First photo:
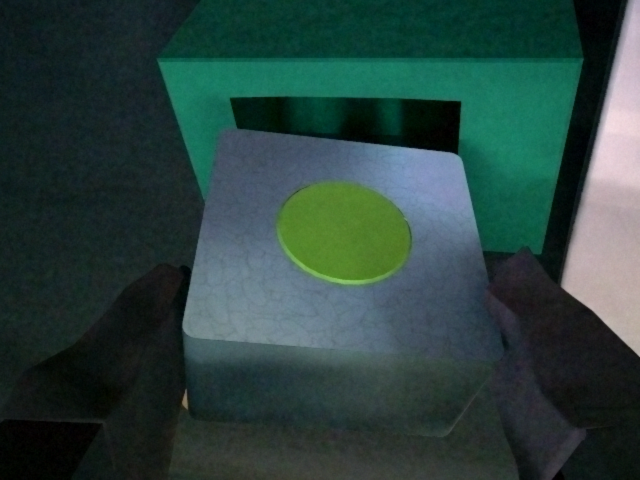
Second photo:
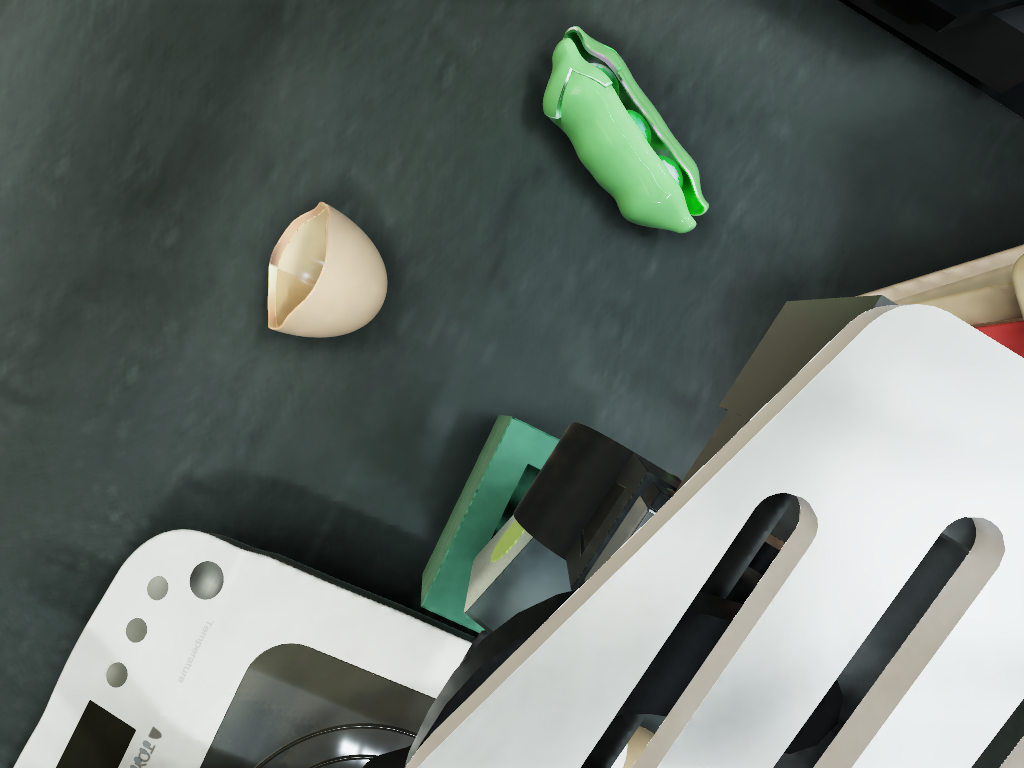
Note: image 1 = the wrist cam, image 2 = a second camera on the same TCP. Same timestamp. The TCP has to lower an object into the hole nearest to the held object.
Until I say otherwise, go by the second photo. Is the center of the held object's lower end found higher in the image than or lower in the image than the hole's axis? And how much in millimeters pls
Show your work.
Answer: Leading end at [538, 537], hole at [533, 532]
Gap along the axis ≈ 9.7 mm
Pushed straight in, it lands at [533, 530]
Its miss has a component of 1.5 px toward the top of the picture
Scale that way ≈ 3.08 px/mm
Offset = 1.5 / 3.08 = 0.5 mm
So: Higher, 0.5 mm
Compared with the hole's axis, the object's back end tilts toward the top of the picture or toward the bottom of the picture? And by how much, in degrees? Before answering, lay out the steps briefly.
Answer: Leading end at [538, 537]
30 mm back along its center line: [542, 576]
If it were straight, that would be at [557, 560]
The difference has a component of 16.3 px toward the bottom of the picture
At about 3.81 px/mm, that's 16.3 / 3.81 = 4.3 mm
Its back end leans asin(4.3 / 30) = 8° that way, so its leading end points toward the top of the picture
So: Down, 8°
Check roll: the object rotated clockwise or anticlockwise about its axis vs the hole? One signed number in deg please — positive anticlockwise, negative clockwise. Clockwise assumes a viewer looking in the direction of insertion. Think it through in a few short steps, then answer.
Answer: Across its leading end, its midline runs from [499, 580] to [578, 492]
Matched to the hole, that would run from [512, 588] to [566, 484]
So it's rolled about 14° clockwise
So: -14
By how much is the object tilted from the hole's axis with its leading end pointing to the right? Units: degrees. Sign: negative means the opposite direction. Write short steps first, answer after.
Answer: Leading end at [538, 537]
30 mm back along its center line: [542, 576]
If it were straight, that would be at [557, 560]
The difference has a component of 15.2 px to the left
At about 3.72 px/mm, that's 15.2 / 3.72 = 4.1 mm
Its back end leans asin(4.1 / 30) = 8° that way, so its leading end points to the right
So: +8
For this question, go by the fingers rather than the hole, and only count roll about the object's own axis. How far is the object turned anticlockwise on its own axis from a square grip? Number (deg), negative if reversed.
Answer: -10
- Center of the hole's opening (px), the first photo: [345, 154]
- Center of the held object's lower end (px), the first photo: [332, 189]
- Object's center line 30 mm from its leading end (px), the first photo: [333, 344]
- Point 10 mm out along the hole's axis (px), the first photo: [335, 191]
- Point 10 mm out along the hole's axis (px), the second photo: [538, 538]
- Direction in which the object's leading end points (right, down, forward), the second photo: [0.01, -0.11, 0.99]
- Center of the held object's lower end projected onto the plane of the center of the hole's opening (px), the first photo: [342, 154]
